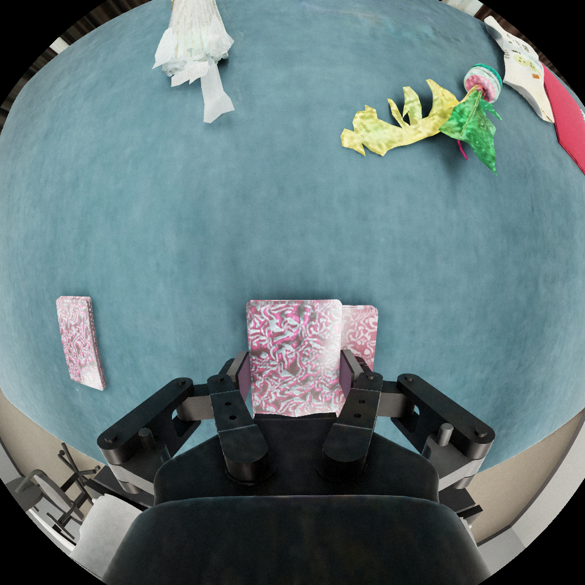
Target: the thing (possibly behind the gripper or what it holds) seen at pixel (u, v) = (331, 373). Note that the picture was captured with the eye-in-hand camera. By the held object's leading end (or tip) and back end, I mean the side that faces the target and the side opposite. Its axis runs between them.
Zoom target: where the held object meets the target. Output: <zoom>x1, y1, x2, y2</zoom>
<zoom>150, 230, 400, 480</zoom>
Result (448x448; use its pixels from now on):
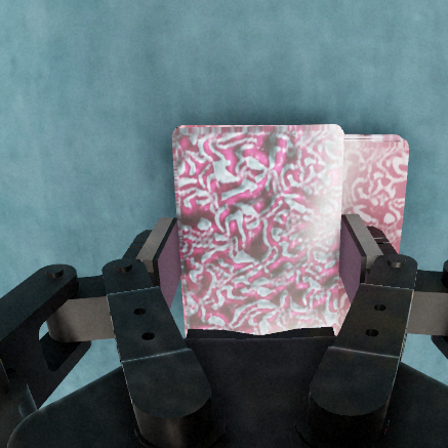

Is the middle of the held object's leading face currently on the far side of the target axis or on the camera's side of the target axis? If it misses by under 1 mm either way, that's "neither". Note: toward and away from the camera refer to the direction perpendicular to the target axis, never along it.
camera's side

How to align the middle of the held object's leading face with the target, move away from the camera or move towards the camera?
away

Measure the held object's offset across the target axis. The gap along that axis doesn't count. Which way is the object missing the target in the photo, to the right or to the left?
It's missing it to the left.

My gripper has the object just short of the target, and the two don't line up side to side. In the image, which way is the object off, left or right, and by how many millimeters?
Left, 23.9 mm

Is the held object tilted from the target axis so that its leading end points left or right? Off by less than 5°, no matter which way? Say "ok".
ok

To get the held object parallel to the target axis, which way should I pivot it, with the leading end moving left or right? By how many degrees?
1° right

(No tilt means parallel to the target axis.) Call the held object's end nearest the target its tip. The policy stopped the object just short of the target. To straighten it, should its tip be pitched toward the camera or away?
Its tip should be pitched toward the camera.
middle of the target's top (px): [325, 256]
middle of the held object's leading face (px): [259, 249]
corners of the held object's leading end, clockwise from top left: [174, 125], [344, 125], [331, 345], [186, 345]
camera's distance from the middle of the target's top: 16.6 cm
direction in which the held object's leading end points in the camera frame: [0.01, -0.09, 1.00]
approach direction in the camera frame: [0.02, -0.12, 0.99]
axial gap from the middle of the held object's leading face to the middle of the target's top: 5.2 mm
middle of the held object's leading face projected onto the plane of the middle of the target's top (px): [259, 243]
